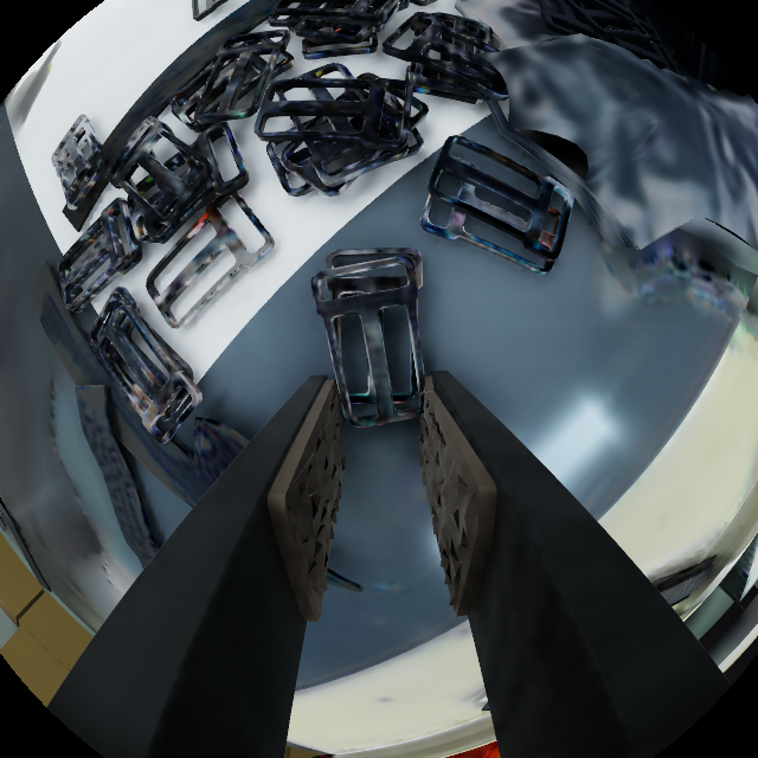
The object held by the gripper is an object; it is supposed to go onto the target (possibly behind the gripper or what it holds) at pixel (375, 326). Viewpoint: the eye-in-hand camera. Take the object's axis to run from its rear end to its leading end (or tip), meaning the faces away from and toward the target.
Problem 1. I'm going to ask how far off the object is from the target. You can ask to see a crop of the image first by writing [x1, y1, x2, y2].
[180, 170, 560, 550]
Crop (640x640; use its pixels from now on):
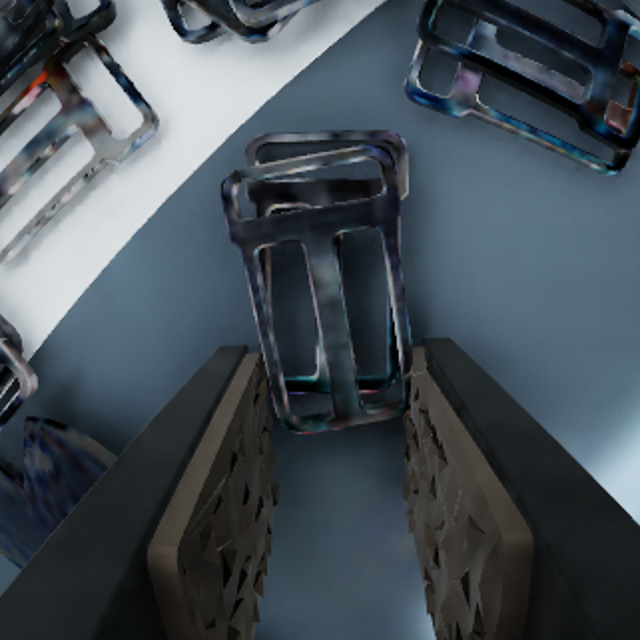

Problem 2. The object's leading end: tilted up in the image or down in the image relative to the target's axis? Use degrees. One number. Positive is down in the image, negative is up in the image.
-5

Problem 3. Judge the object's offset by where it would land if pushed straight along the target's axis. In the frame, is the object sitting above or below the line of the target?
Below

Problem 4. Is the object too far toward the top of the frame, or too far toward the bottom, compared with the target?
Too far toward the bottom
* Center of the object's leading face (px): (328, 294)
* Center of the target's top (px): (328, 263)
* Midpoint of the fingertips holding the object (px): (338, 431)
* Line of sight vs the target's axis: 2°
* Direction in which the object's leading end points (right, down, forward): [-0.01, -0.28, 0.96]
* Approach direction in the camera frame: [-0.02, -0.19, 0.98]

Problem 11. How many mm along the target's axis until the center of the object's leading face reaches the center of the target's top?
Hard to tell from nearly end-on: probably 0 to 5 mm. A look from the side would settle it.
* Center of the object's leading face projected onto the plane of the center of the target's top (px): (328, 293)
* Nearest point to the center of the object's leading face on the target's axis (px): (328, 263)
